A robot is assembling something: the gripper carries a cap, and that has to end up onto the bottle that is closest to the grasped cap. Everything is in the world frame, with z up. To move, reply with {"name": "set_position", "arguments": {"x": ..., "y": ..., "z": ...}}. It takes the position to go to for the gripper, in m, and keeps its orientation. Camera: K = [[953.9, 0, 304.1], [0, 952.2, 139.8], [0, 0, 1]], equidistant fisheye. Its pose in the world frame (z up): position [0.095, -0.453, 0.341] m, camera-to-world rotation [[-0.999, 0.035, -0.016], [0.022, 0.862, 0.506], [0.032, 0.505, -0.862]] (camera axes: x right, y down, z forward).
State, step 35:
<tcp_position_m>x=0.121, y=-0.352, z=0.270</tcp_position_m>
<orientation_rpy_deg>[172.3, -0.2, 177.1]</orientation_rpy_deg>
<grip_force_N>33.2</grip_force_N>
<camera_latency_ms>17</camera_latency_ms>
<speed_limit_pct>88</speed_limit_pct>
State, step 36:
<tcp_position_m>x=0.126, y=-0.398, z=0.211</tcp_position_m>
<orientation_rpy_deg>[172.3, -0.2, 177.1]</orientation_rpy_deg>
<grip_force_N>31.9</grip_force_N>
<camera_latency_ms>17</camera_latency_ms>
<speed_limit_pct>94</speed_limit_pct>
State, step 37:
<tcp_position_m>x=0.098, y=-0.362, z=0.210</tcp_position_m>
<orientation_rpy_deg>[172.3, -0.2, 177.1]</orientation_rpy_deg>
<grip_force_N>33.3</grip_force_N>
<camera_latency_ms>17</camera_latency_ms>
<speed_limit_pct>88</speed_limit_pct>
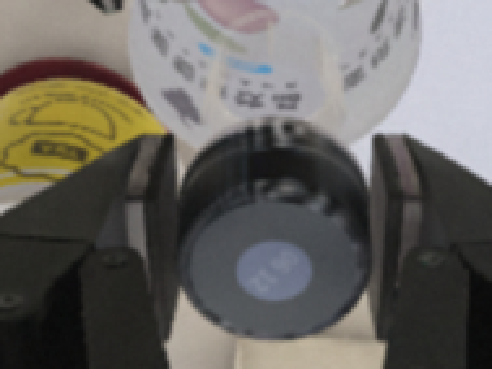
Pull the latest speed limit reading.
88%

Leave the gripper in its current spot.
{"name": "set_position", "arguments": {"x": 0.098, "y": -0.362, "z": 0.210}}

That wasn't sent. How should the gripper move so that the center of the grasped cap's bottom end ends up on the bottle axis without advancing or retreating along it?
{"name": "set_position", "arguments": {"x": 0.098, "y": -0.367, "z": 0.210}}

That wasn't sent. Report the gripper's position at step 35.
x=0.121, y=-0.352, z=0.270
